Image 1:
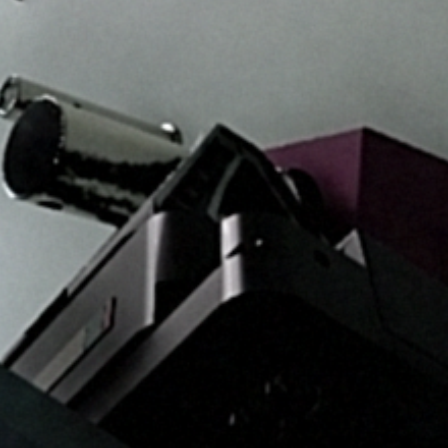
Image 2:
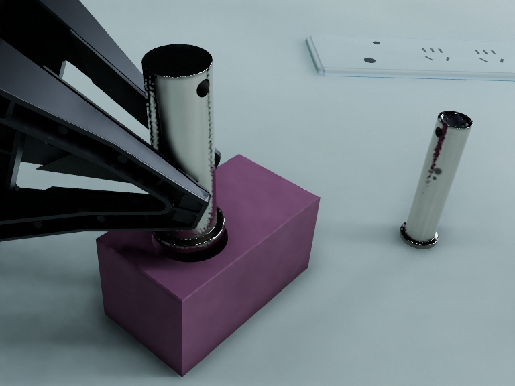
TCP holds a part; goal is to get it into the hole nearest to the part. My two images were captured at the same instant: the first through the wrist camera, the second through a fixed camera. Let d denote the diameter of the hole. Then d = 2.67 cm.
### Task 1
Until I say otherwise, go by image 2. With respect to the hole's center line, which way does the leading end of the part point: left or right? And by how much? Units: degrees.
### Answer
right, 3°
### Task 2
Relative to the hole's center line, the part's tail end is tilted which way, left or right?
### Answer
left
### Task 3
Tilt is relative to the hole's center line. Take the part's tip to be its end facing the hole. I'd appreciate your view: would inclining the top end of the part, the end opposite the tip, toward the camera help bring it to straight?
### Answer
No
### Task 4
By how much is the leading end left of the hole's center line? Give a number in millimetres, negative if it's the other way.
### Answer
1
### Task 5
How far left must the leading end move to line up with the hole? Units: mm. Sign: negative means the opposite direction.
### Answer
-1
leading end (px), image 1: (269, 223)
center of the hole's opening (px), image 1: (281, 224)
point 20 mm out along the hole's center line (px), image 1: (214, 204)
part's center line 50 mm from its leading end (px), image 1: (94, 167)
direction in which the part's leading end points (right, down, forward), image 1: [0.72, 0.29, 0.62]
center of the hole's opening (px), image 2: (190, 235)
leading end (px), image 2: (188, 227)
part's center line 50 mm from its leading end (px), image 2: (180, 104)
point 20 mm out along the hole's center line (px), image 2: (190, 190)
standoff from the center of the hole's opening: 4 mm
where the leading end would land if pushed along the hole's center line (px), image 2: (188, 234)
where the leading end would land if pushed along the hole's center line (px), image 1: (281, 227)
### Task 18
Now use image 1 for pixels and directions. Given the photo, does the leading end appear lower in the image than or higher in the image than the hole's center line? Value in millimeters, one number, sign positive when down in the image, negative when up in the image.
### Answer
1
